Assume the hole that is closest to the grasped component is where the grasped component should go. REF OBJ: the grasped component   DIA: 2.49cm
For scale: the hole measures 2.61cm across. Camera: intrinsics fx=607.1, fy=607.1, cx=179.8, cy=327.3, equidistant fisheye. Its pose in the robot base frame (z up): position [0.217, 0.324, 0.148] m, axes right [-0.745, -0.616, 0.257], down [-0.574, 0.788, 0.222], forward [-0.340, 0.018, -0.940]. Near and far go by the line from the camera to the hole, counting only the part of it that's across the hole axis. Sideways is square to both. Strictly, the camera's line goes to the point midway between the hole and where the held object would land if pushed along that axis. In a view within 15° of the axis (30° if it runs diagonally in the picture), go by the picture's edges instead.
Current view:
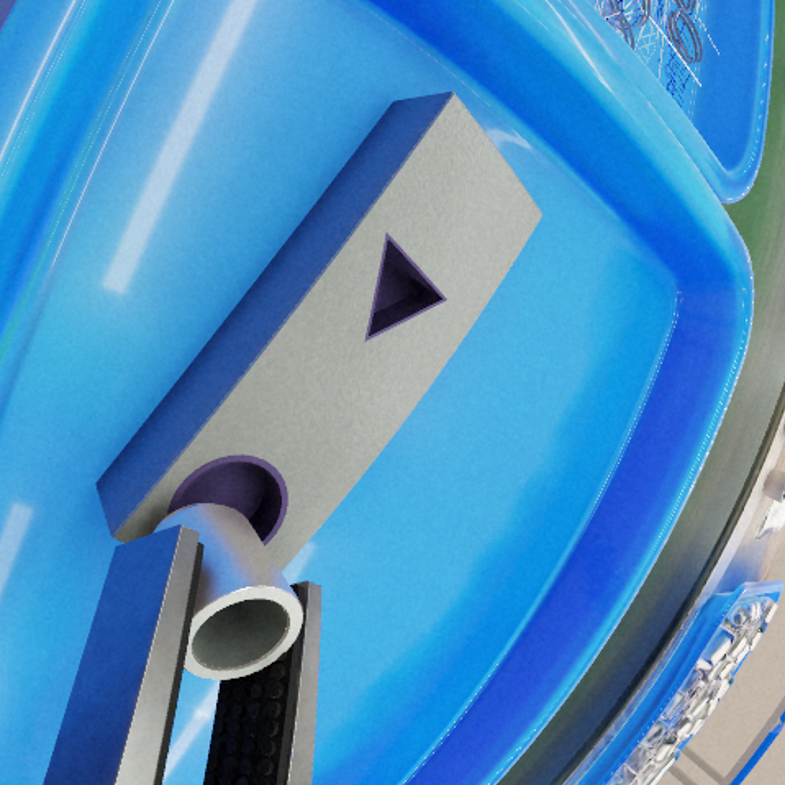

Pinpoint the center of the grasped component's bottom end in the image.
(195, 541)

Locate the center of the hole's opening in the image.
(229, 512)

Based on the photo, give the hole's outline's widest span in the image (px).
114 px

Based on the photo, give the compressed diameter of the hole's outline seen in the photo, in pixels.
90 px

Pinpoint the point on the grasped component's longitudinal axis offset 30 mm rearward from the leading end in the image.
(240, 633)

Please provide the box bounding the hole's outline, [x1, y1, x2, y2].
[173, 461, 281, 559]

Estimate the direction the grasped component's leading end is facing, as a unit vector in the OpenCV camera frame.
[-0.25, -0.29, 0.92]

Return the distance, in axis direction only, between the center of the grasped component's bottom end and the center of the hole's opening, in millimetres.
4 mm

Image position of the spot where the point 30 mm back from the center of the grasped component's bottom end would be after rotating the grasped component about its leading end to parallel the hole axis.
(241, 625)

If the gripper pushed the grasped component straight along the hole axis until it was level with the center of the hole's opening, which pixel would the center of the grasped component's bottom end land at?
(190, 532)

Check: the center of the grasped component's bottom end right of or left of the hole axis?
Left

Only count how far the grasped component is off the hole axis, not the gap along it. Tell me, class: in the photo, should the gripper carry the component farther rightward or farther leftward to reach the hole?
It should carry it farther rightward.

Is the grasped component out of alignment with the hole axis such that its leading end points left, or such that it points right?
Right

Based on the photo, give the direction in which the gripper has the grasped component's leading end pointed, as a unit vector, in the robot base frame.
[0.04, -0.05, -1.00]

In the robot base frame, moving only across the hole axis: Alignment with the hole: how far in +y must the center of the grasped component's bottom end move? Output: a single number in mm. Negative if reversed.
-9

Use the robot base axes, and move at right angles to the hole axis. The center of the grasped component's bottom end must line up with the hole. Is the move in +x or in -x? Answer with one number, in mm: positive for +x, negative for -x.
-5

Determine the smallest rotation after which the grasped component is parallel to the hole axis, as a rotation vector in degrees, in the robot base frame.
[3, 2, 0]

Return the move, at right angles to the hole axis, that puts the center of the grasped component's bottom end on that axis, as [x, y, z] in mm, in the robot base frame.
[-4.6, -8.8, 0.0]

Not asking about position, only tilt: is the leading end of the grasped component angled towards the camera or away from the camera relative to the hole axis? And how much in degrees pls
Towards, 3.3°

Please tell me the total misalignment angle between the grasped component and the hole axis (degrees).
3.8°
